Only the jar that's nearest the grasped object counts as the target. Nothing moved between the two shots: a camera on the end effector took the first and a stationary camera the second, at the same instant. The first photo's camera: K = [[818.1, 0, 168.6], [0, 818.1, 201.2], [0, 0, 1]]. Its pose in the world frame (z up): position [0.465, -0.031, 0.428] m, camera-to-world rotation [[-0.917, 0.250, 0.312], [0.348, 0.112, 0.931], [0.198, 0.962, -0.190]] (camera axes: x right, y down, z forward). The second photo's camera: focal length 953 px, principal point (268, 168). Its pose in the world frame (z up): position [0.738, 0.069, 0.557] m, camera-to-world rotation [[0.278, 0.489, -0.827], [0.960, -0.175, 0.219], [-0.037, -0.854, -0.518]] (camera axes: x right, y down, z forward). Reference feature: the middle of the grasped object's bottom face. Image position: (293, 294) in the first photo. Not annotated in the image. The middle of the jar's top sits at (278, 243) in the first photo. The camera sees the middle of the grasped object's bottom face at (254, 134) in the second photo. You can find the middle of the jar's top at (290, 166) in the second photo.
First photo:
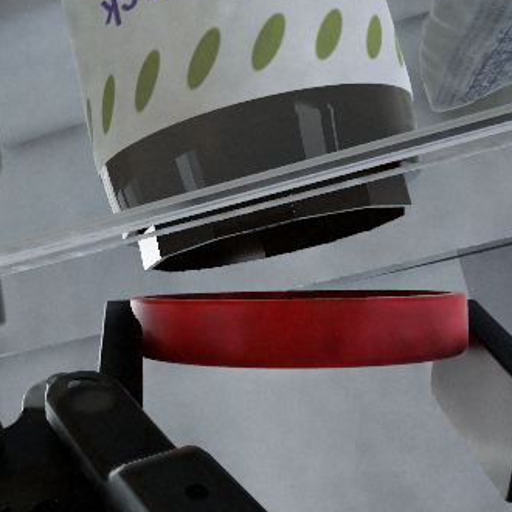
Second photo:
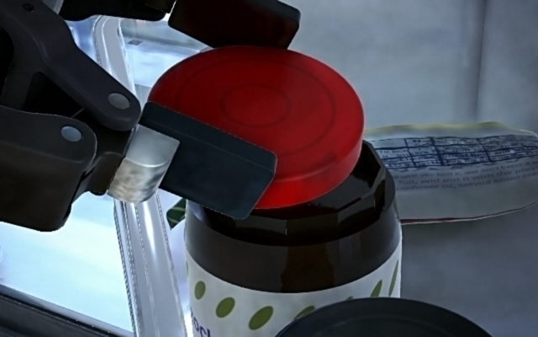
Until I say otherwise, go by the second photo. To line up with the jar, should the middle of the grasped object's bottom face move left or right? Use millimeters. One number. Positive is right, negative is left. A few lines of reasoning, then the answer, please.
Leading end at (254, 134), jar at (290, 166)
Gap along the axis ≈ 11.7 mm
Pushed straight on, it lands at (255, 168)
Its miss has a component of 34.5 px left
Scale that way ≈ 3.29 px/mm
Offset = 34.5 / 3.29 = 10.5 mm
Final answer: 10.5
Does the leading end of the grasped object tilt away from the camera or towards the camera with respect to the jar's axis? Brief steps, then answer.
Leading end at (254, 134)
10 mm back along its center line: (255, 107)
If it were straight, that would be at (252, 104)
The difference has a component of 3.0 px towards the camera
At about 1.59 px/mm, that's 3.0 / 1.59 = 1.9 mm
Its rear end leans asin(1.9 / 10) = 11° that way, so its leading end points away from the camera
Final answer: Away
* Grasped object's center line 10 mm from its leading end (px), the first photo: (295, 345)
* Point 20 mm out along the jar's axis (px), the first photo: (299, 337)
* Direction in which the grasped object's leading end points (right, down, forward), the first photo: [-0.02, -1.00, 0.09]
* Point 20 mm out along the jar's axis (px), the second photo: (288, 108)
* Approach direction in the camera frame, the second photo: [0.04, 0.85, 0.52]
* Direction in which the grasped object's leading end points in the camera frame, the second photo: [-0.06, 0.74, 0.67]
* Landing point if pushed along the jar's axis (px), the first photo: (280, 236)
